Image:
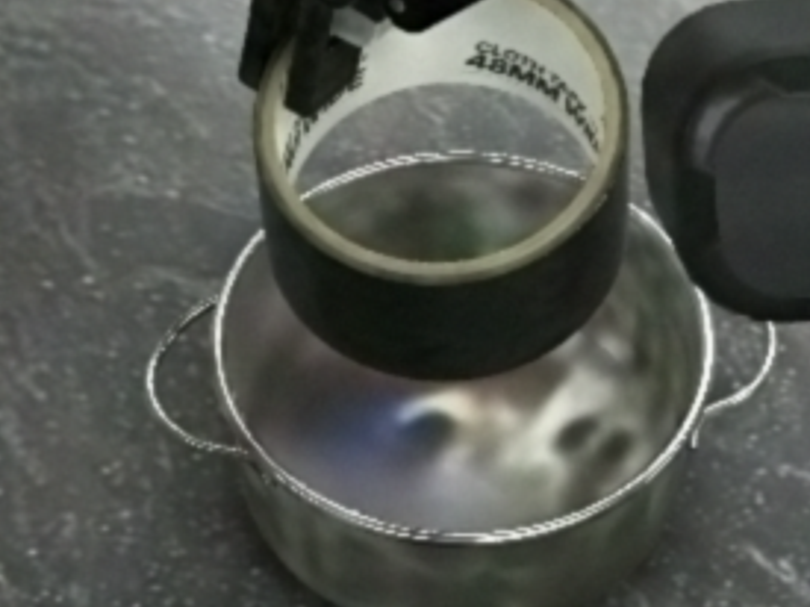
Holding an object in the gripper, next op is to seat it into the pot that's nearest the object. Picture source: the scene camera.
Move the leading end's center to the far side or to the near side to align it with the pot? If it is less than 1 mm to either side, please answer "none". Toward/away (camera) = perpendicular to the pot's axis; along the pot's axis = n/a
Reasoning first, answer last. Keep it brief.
Leading end at (446, 221), pot at (462, 338)
Gap along the axis ≈ 26.0 mm
Pushed straight in, it lands at (445, 290)
Its miss has a component of 47.1 px to the far side
Scale that way ≈ 3.15 px/mm
Offset = 47.1 / 3.15 = 15.0 mm
Final answer: Near side
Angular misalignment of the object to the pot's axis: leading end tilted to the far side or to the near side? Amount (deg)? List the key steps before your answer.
If it were straight, the object would be seen about 41° from end-on
It's seen about 29° from end-on
Its top leans 41 - 29 = 12° to the near side, so its leading end points to the far side
Final answer: 12 deg to the far side
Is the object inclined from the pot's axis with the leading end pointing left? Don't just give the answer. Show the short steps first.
Leading end at (446, 221)
30 mm back along its center line: (441, 158)
If it were straight, that would be at (447, 137)
The difference has a component of 5.5 px left
At about 4.27 px/mm, that's 5.5 / 4.27 = 1.3 mm
Its top leans asin(1.3 / 30) = 2° that way, so its leading end points right
Final answer: No
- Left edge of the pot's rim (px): (221, 333)
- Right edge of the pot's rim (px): (703, 343)
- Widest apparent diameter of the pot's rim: 481 px
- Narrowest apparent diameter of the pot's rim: 370 px
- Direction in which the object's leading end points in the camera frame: [0.06, 0.45, 0.89]
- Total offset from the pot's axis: 15.6 mm
